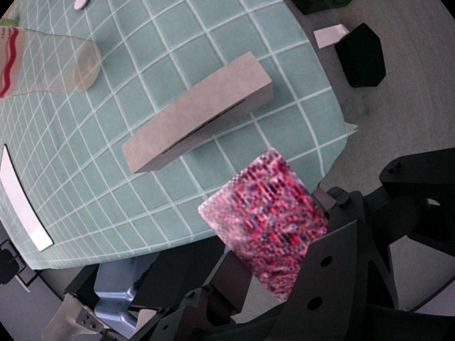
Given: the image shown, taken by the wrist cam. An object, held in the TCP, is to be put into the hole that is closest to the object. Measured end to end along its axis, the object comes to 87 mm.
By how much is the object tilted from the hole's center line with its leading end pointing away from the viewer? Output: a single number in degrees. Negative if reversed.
0
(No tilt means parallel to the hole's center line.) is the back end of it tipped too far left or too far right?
right
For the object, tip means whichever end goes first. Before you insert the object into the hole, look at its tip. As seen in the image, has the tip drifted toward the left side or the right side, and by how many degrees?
The left side, 12 degrees
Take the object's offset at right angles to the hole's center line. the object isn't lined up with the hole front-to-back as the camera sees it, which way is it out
back, away from the camera
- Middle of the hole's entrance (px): (200, 128)
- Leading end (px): (231, 179)
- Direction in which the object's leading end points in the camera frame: [-0.64, -0.77, 0.06]
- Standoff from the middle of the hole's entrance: 32.5 mm
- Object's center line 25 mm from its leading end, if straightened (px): (252, 219)
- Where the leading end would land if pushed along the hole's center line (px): (204, 127)
